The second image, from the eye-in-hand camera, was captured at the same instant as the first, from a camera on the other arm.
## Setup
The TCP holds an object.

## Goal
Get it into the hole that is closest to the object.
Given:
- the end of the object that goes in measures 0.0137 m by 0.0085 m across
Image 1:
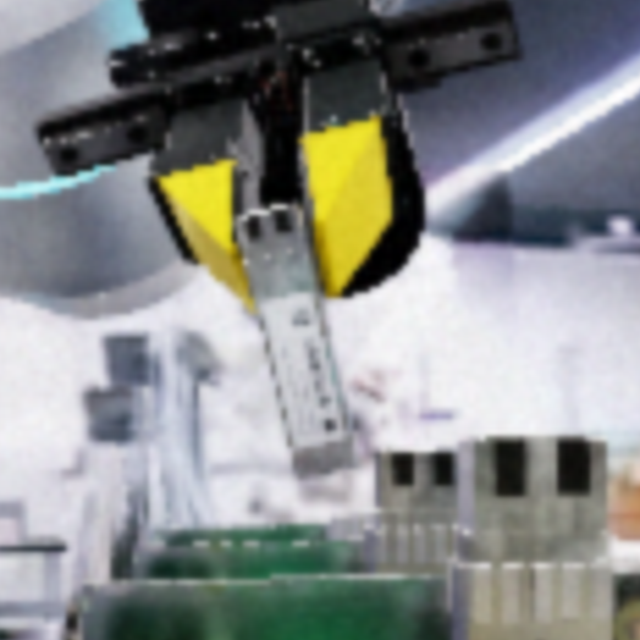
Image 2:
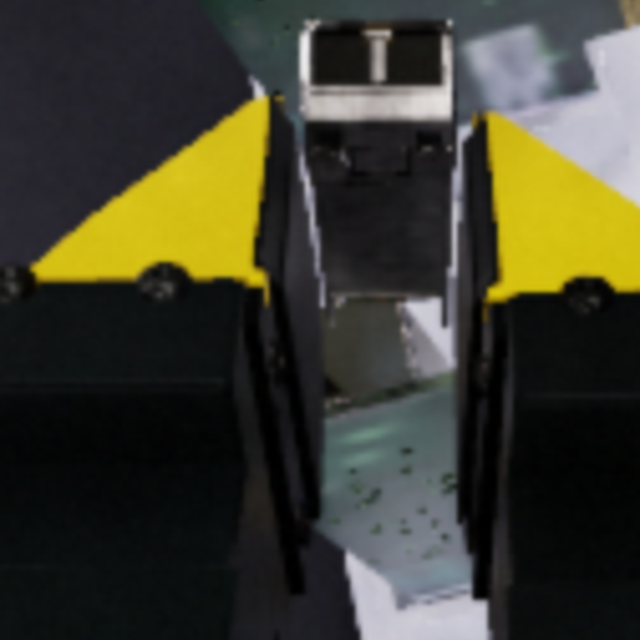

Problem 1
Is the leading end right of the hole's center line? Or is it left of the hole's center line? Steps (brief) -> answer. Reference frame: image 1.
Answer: Leading end at (329,472), hole at (366,514)
Gap along the axis ≈ 9.1 mm
Pushed straight in, it lands at (330,515)
Its miss has a component of 35.5 px left
Scale that way ≈ 4.69 px/mm
Offset = 35.5 / 4.69 = 7.6 mm
So: Left

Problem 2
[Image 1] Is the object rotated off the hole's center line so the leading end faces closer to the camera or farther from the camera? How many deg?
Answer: 4 degrees farther

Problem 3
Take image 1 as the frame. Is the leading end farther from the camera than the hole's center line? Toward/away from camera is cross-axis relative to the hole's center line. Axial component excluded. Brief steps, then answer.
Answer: Image 1: leading end at (329,472), hole at (366,514)
Image 2: leading end at (388,293), hole at (342,347)
Let g be the gap along the axis, d the offset away from image 1's camera, and s the offset to the right in image 1
s ≈ -7.6 mm
In image 1 it looks 9.0 mm out along the axis: 1.0 g + 0.03 d = 9.0
In image 2 it looks 0.7 mm out along the axis: 0.32 g - 0.78 d + 0.54 s = 0.7
Solving: g = 9.1 mm, d = -2.4 mm
So: No

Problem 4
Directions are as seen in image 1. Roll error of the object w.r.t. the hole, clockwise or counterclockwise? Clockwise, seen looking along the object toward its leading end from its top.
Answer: Clockwise

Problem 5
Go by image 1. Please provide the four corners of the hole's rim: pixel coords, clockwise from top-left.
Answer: (331,514), (395,512), (401,514), (335,515)

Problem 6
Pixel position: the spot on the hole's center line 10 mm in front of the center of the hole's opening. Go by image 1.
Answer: (365,467)

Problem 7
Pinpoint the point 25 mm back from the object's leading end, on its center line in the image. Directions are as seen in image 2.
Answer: (384,204)

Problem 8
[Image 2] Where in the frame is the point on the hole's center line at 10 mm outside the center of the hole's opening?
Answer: (322,325)

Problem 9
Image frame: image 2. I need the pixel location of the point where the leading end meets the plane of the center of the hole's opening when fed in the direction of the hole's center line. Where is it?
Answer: (404,314)

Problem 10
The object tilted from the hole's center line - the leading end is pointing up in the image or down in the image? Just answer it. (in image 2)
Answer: Down
